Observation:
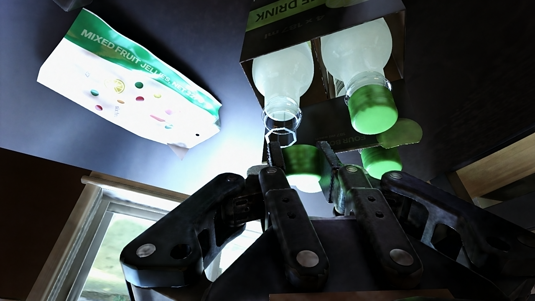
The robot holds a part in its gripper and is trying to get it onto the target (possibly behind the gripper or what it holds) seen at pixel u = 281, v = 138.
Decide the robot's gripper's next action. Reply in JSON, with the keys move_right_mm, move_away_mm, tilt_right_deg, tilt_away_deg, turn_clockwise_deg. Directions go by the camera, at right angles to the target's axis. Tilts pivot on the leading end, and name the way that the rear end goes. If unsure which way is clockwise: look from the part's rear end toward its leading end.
{"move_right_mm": -10.8, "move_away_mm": 0.9, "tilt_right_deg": -3, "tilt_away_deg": -17, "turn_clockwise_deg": 0}
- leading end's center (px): (298, 152)
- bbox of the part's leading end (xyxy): [277, 144, 319, 159]
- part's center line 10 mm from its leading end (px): (299, 167)
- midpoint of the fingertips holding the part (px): (297, 155)
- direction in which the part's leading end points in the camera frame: [-0.03, -0.93, 0.37]
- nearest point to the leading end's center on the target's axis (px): (280, 153)
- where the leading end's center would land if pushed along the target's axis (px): (298, 137)
